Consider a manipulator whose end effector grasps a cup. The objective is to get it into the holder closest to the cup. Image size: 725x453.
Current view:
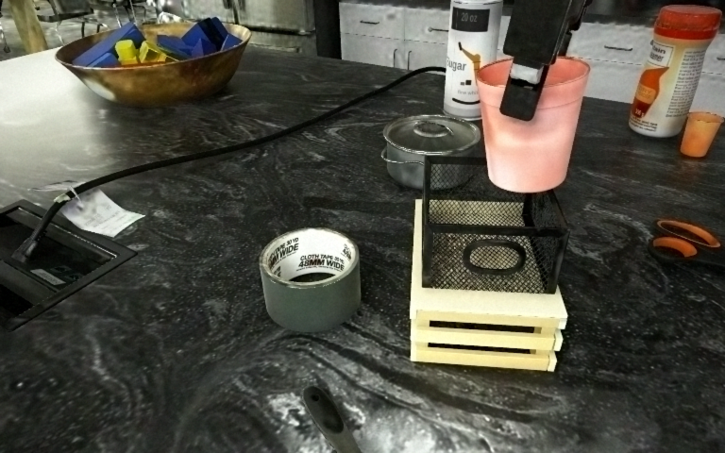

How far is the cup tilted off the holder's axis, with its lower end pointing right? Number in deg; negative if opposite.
7

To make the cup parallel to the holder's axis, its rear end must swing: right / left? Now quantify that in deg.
right, 7°

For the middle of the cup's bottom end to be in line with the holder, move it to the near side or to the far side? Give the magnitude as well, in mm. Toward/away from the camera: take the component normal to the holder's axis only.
near side, 14.3 mm

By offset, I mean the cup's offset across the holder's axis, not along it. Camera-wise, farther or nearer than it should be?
Farther

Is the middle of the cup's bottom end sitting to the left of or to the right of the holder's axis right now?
right

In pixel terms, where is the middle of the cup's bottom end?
[526, 176]

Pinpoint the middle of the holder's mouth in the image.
[488, 187]

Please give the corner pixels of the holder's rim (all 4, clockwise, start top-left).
[426, 156], [537, 158], [567, 228], [427, 223]

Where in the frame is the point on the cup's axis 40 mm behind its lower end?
[528, 128]

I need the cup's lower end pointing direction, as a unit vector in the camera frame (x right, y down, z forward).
[0.13, 0.84, 0.52]

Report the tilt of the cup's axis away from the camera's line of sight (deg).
63°

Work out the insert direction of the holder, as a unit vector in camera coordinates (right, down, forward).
[0.02, 0.83, 0.55]

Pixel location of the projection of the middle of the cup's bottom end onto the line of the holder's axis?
[489, 180]

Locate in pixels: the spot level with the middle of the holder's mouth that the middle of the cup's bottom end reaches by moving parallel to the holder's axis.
[525, 183]

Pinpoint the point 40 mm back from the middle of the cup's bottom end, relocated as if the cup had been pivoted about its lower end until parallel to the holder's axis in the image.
[535, 128]
